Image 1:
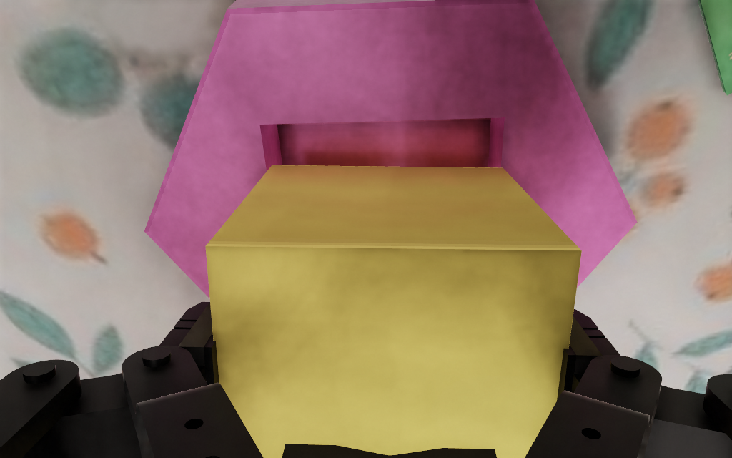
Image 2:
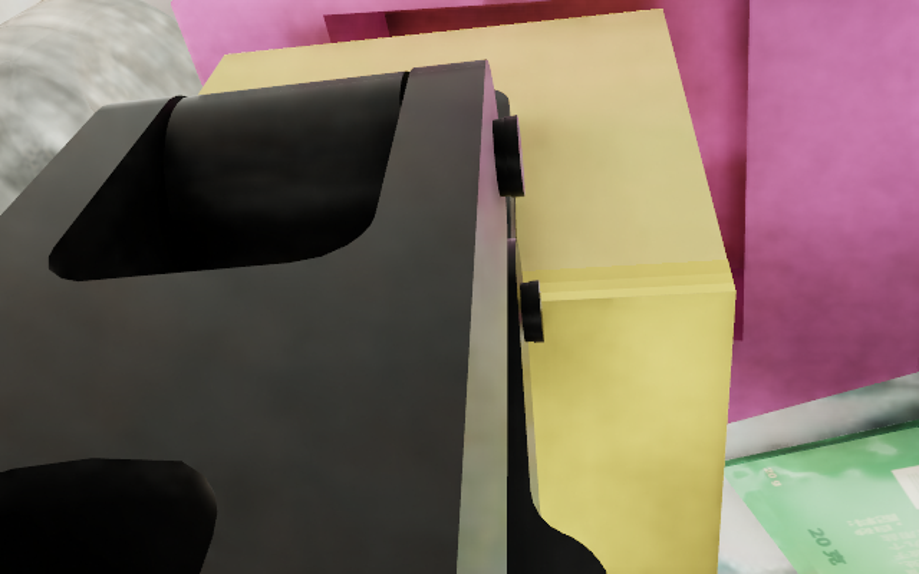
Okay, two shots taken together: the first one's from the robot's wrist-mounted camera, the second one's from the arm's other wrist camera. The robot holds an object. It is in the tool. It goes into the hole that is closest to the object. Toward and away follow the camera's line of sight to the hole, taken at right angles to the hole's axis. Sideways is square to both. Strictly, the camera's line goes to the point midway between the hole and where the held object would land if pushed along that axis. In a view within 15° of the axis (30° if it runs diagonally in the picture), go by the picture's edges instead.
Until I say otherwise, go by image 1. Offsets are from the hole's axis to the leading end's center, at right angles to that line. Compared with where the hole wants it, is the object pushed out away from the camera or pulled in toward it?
Pushed out
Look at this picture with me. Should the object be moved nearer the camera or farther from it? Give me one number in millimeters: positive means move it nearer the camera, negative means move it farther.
+12.7 mm
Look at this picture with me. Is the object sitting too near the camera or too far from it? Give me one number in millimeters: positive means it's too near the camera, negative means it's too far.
-12.7 mm
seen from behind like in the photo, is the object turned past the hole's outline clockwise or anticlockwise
clockwise
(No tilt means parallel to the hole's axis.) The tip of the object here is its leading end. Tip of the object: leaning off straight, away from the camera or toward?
Away
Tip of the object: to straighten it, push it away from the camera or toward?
Toward
